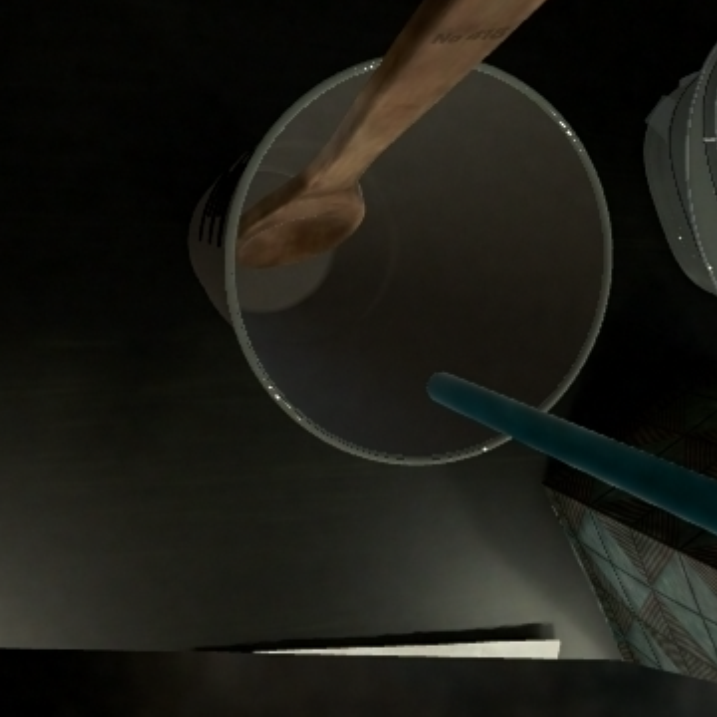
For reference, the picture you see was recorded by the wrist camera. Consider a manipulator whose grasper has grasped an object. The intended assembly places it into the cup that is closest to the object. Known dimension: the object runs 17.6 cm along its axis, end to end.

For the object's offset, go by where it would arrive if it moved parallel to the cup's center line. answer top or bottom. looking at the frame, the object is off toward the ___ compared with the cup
bottom
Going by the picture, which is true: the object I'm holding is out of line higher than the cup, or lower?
lower
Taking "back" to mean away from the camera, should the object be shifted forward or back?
forward
